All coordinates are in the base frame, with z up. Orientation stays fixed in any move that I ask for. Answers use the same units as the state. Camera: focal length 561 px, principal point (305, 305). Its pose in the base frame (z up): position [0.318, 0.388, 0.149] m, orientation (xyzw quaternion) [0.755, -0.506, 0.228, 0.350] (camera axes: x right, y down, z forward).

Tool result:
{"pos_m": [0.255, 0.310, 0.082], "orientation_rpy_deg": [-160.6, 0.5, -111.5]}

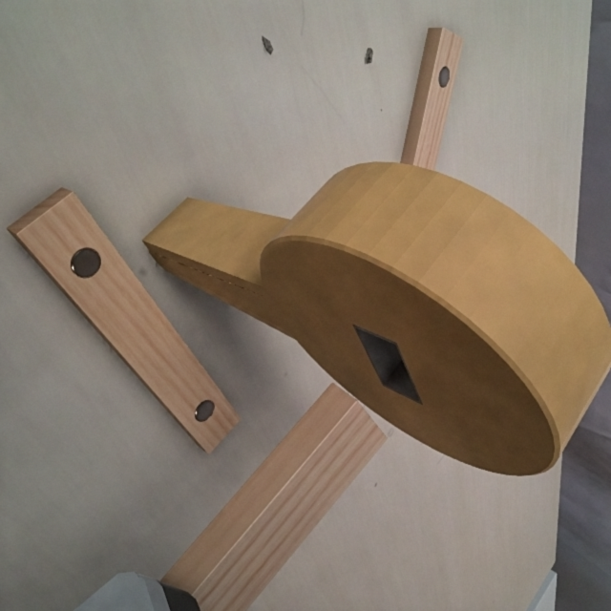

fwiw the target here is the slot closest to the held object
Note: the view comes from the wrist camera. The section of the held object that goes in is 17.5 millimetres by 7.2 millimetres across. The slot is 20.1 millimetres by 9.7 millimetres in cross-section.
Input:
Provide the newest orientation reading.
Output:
[-160.6, 0.5, -111.5]
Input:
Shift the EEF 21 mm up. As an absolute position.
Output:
[0.255, 0.310, 0.103]
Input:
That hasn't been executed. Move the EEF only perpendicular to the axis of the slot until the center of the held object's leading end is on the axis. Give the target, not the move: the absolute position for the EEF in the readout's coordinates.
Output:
[0.256, 0.313, 0.083]
